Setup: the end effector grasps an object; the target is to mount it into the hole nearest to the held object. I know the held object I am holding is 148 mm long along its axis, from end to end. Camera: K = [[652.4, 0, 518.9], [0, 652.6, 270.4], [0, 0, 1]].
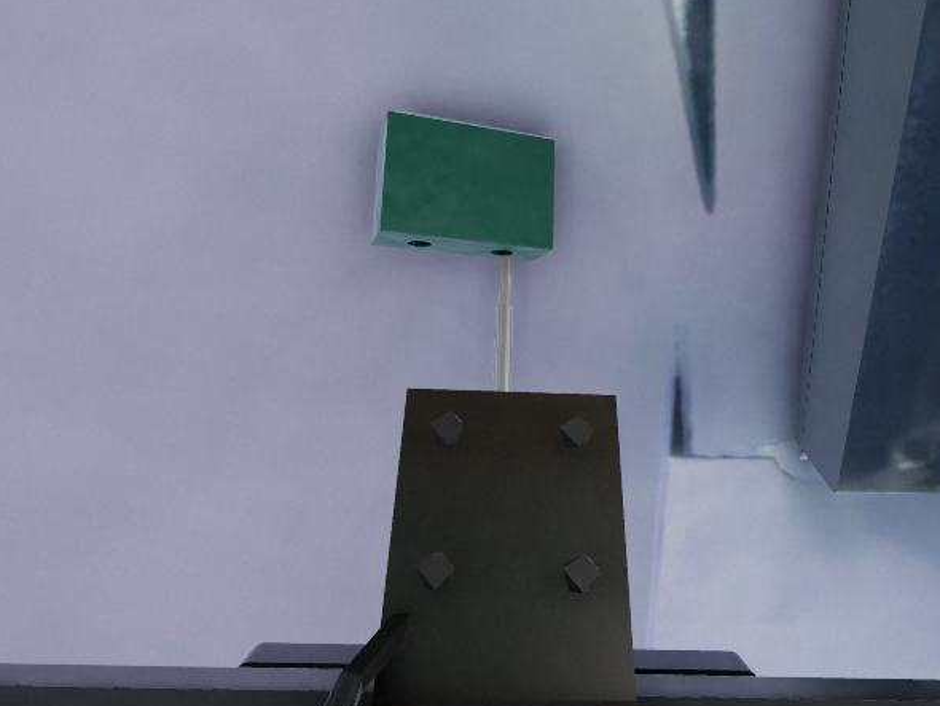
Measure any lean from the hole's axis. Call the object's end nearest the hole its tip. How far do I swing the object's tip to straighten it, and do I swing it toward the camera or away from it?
13°, toward the camera

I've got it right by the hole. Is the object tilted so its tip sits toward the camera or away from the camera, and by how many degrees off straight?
Tip away from the camera, 13°

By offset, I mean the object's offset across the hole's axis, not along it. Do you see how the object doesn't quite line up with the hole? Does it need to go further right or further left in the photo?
It needs to go further left.

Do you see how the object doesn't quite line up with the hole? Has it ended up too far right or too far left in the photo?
It's ended up too far right.

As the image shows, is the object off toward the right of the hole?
Yes
